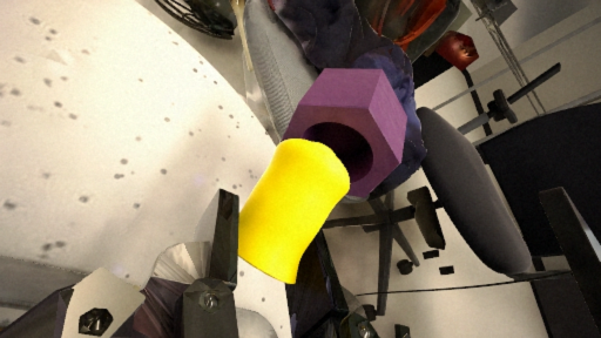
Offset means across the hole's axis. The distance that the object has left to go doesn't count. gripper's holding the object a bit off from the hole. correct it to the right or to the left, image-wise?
to the right
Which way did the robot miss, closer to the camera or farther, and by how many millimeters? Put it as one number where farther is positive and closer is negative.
-10.8 mm
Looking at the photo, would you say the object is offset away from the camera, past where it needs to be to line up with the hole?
No
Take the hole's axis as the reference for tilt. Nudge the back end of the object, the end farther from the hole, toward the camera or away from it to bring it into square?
Toward the camera
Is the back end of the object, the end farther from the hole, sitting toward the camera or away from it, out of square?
Away from it
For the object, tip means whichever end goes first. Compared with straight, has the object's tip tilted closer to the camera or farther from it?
Closer to the camera.
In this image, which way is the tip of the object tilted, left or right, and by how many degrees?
Right, 8 degrees
